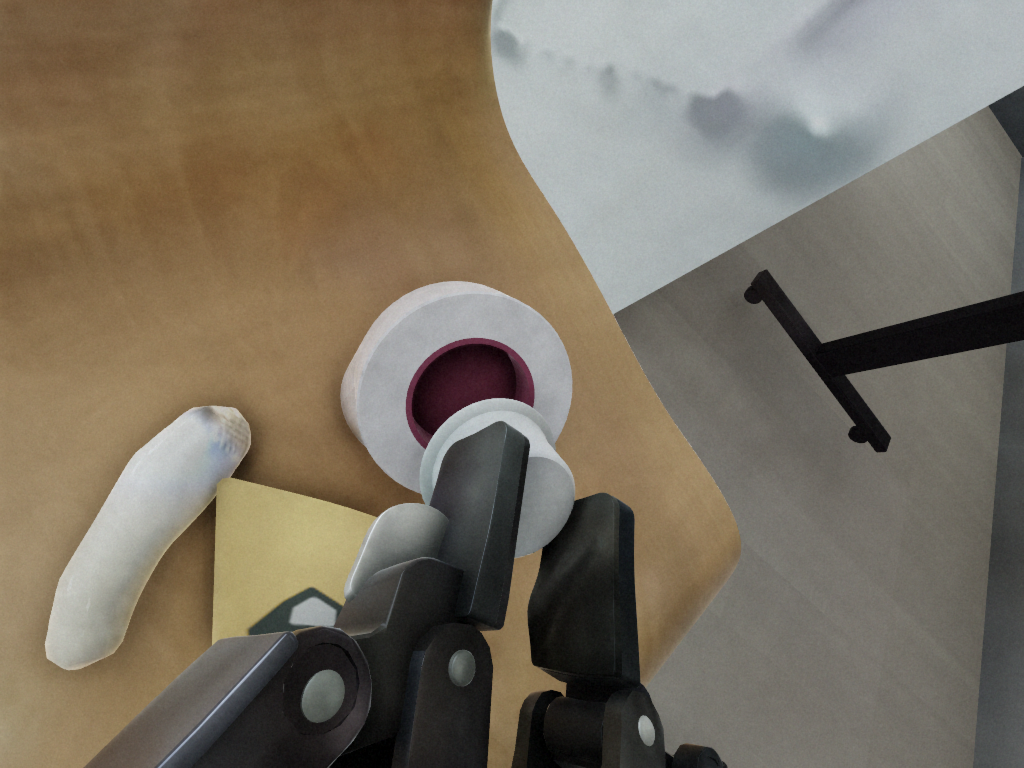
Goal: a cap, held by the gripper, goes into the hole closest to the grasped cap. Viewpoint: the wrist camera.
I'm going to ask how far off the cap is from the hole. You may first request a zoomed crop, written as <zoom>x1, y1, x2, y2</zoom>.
<zoom>310, 260, 620, 570</zoom>
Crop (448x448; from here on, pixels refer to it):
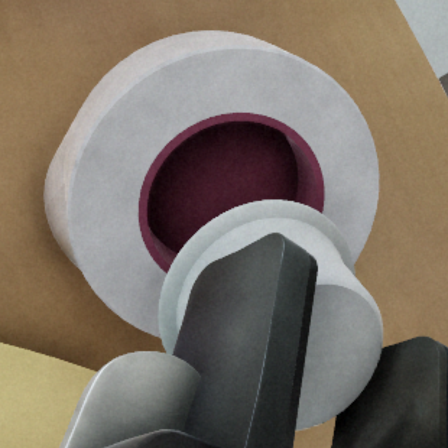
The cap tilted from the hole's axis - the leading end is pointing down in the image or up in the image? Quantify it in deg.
Down, 3°
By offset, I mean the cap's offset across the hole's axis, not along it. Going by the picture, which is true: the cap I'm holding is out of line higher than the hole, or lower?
lower
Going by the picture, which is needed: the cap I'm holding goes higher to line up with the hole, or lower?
higher
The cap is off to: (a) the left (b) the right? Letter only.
a
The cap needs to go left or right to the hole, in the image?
Right
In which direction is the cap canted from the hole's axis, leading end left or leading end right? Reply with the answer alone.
Left
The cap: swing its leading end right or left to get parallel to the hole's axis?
Right
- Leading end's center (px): [261, 299]
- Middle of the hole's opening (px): [235, 206]
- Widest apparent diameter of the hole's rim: 176 px
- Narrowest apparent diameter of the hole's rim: 158 px
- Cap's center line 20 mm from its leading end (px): [306, 351]
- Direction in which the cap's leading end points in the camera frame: [-0.40, -0.26, 0.88]
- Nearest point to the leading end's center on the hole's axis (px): [280, 270]
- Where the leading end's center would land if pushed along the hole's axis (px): [220, 230]
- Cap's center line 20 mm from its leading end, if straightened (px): [297, 359]
